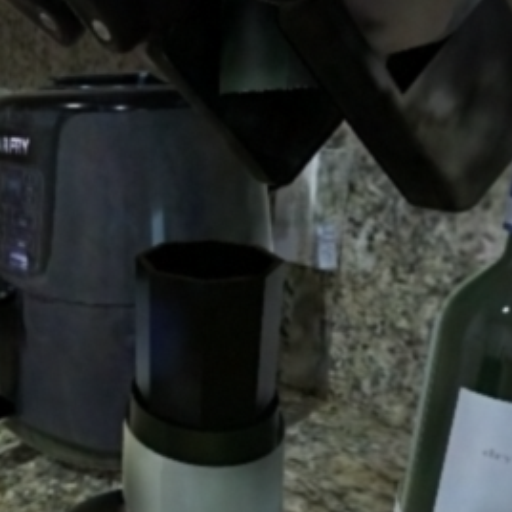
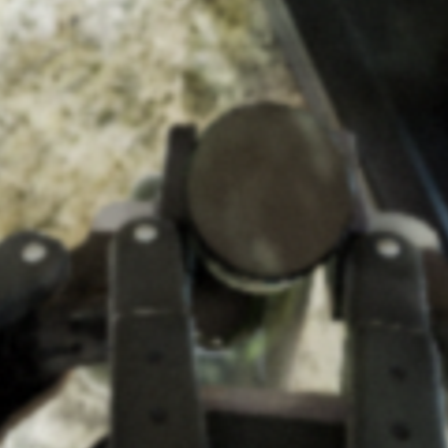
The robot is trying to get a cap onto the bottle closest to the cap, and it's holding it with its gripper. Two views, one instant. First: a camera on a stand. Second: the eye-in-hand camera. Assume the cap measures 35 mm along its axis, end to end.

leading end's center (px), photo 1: [321, 89]
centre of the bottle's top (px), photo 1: [208, 258]
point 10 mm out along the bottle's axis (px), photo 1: [210, 202]
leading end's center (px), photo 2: [259, 214]
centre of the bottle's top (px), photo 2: [218, 291]
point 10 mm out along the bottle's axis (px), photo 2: [220, 290]
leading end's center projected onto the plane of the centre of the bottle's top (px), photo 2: [247, 227]
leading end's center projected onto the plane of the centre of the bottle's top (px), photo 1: [305, 256]
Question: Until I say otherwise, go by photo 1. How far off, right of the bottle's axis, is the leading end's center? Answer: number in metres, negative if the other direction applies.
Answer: 0.016
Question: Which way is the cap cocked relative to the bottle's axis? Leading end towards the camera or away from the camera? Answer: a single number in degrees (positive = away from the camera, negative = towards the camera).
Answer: -3
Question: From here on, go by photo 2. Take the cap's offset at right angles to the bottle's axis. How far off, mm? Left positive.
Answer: -7 mm
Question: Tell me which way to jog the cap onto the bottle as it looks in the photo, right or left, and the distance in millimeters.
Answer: Left, 7 millimeters
